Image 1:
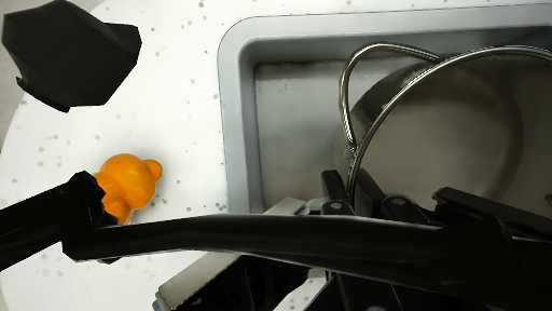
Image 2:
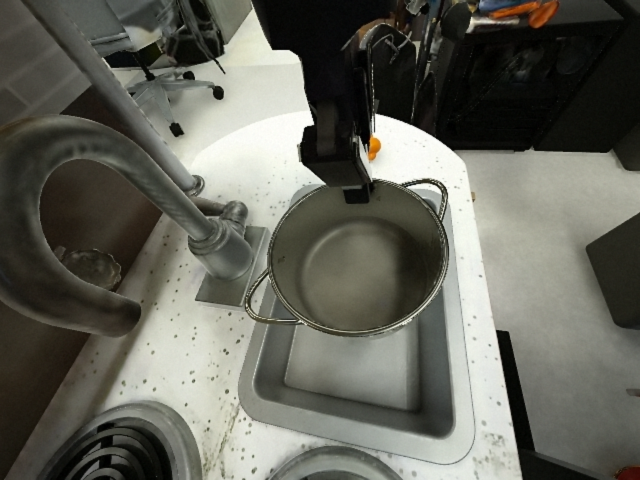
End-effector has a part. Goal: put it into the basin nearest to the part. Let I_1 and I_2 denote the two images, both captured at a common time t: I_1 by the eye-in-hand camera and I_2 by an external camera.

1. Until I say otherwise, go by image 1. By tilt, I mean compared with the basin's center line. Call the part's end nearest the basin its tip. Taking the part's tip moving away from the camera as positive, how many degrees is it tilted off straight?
-2°
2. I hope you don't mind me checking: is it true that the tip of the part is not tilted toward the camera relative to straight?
No
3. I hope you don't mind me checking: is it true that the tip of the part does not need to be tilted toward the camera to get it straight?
Yes
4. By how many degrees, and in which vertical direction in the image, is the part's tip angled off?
6° up
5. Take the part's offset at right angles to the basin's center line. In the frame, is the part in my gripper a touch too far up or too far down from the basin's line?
up
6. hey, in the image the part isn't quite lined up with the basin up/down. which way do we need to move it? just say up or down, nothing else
down
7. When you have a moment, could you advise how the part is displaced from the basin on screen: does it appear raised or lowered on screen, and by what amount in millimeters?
Raised, 1.4 mm
